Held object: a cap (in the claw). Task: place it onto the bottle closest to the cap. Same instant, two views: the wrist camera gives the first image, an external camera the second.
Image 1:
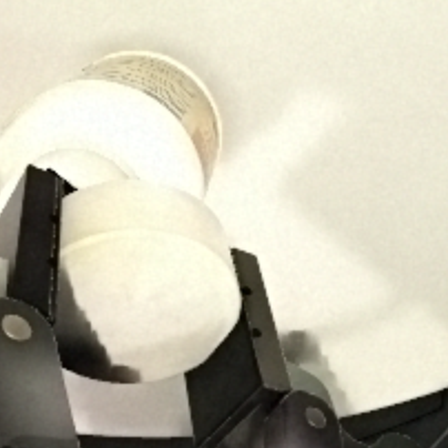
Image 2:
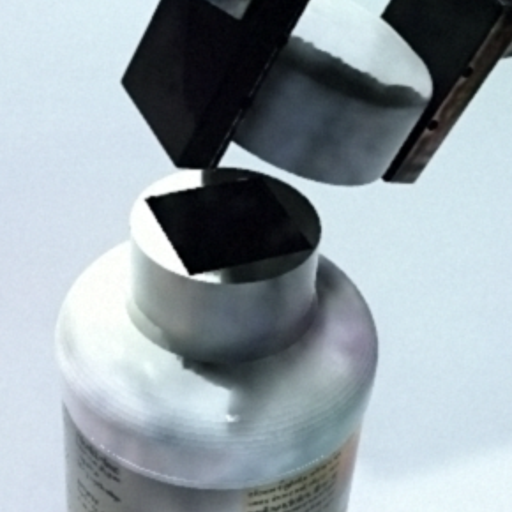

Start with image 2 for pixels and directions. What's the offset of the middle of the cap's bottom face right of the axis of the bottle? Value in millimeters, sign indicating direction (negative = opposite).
7.8

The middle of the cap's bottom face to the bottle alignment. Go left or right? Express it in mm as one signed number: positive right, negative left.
-7.8

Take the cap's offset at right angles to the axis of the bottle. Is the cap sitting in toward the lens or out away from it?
out

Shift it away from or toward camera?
Toward

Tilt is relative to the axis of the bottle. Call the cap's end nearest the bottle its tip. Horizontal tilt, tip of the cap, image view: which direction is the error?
Left

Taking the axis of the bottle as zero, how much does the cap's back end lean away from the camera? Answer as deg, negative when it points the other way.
4

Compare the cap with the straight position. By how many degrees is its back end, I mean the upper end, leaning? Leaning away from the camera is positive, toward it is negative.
+4°

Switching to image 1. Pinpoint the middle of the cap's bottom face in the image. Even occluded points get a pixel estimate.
(128, 261)

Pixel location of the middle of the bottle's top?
(61, 231)

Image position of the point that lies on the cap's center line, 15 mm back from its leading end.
(132, 315)

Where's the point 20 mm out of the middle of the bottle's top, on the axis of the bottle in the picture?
(31, 268)

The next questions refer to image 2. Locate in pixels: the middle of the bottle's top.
(226, 221)

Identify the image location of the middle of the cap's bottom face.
(284, 108)

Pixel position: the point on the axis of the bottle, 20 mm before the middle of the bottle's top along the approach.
(233, 116)

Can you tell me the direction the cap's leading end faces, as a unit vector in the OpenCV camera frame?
[-0.46, 0.72, 0.52]

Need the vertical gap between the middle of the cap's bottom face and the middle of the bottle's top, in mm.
12.6 mm

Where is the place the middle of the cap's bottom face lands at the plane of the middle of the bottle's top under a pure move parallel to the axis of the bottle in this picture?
(278, 171)

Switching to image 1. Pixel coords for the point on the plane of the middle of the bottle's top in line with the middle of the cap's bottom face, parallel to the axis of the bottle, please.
(140, 237)

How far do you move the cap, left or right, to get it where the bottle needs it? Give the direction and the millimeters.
17.3 mm left

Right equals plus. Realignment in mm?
-17.3 mm
